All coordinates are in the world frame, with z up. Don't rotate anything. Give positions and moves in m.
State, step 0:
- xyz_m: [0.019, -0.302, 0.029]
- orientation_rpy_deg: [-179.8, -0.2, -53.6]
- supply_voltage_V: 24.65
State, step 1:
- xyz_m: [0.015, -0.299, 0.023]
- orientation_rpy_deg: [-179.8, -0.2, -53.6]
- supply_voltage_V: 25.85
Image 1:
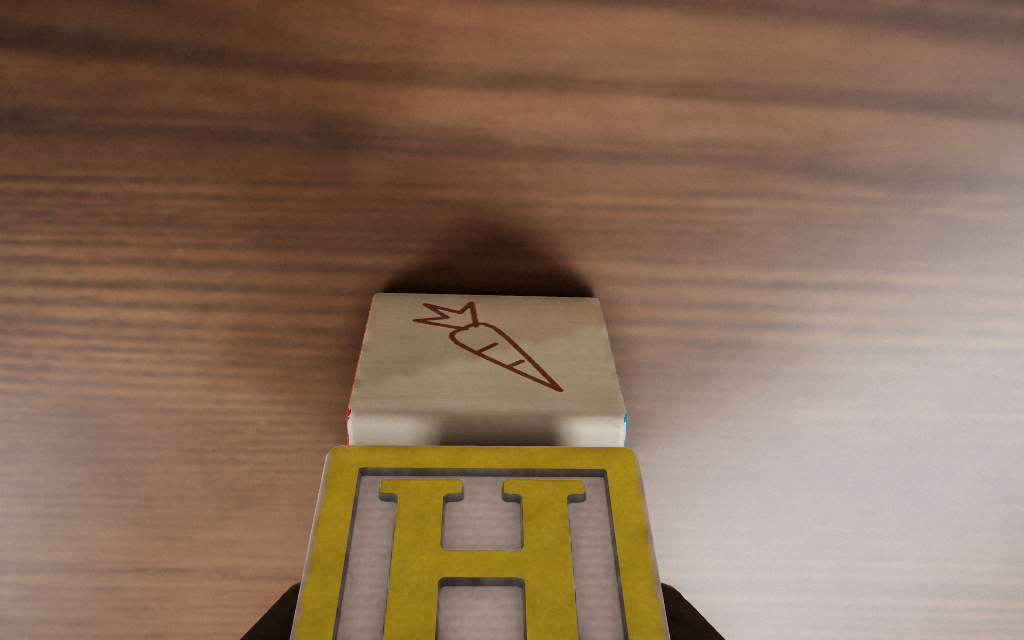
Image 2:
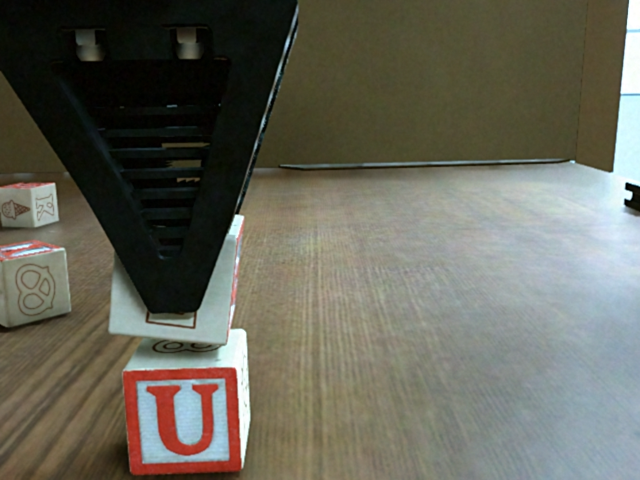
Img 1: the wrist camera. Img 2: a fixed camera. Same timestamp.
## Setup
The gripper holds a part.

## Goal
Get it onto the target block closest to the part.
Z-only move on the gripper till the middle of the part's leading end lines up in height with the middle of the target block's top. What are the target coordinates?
[0.015, -0.299, 0.016]
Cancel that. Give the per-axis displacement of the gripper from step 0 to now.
[-0.004, 0.003, -0.006]
